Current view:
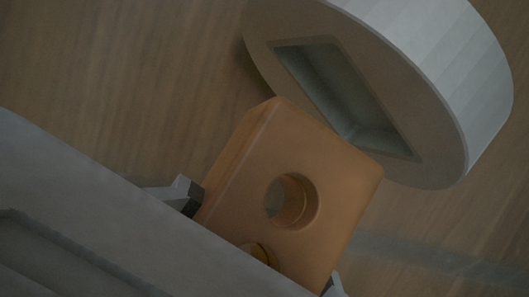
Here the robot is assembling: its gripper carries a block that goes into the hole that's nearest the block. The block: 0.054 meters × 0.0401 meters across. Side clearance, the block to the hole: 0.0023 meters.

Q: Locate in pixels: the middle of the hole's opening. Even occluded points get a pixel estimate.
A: [341, 100]

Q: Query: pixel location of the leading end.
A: [315, 135]

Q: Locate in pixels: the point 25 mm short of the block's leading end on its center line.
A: [285, 187]

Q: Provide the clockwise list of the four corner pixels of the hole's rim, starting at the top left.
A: [270, 47], [335, 42], [416, 158], [345, 142]

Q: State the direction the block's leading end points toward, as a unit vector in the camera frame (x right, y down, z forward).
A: [0.51, -0.84, 0.20]

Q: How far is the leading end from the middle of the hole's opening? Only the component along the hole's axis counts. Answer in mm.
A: 15.0 mm

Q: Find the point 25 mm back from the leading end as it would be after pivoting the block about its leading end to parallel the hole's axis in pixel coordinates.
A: [276, 180]

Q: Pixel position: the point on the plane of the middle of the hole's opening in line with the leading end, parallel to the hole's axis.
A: [337, 109]

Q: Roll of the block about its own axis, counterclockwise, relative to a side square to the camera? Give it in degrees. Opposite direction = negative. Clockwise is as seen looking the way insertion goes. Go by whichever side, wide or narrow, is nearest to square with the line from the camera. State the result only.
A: -17

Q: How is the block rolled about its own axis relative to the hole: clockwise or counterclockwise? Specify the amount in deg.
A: 16° counterclockwise

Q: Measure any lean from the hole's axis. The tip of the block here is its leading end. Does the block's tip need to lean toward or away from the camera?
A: It needs to lean away from the camera.

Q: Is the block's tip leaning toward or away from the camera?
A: It's leaning toward the camera.

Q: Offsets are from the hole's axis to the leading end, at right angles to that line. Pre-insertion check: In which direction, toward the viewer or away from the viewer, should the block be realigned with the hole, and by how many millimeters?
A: Toward the viewer, 9.6 mm

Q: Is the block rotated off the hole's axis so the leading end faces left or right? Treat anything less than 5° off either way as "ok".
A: Left
